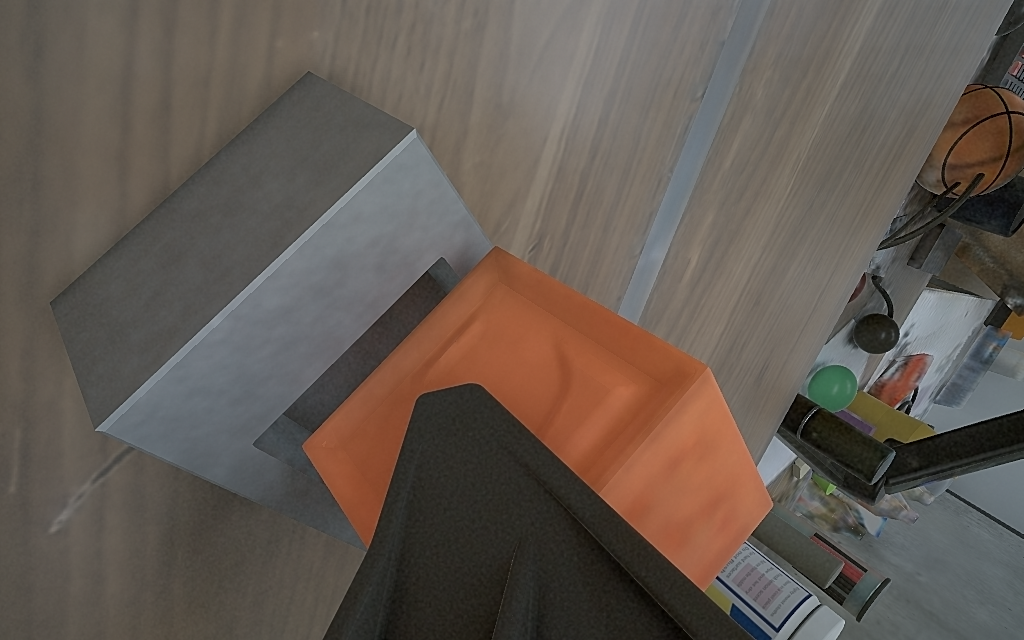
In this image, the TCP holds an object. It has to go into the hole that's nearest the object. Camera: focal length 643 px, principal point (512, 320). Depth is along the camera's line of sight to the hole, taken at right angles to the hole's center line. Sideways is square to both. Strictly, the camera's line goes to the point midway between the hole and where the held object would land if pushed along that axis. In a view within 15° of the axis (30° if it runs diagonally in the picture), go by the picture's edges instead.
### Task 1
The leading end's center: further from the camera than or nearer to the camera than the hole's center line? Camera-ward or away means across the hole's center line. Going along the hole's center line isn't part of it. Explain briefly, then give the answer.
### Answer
Leading end at (469, 407), hole at (415, 403)
Gap along the axis ≈ 15.9 mm
Pushed straight in, it lands at (431, 369)
Its miss has a component of 12.7 px nearer to the camera
Scale that way ≈ 2.76 px/mm
Offset = 12.7 / 2.76 = 4.6 mm
=> Nearer

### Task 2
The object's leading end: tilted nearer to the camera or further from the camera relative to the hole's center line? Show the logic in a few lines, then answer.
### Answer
If it were straight, the object would be seen about 53° from end-on
It's seen about 47° from end-on
Its back end leans 53 - 47 = 6° nearer to the camera, so its leading end points further from the camera
=> Further
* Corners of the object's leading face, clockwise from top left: (495, 243), (593, 378), (448, 540), (299, 445)
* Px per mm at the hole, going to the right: 4.2
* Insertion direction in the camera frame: [-0.62, -0.47, 0.63]
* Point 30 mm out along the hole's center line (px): (488, 481)
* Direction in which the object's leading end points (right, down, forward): [-0.58, -0.40, 0.71]
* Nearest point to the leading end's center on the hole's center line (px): (451, 442)
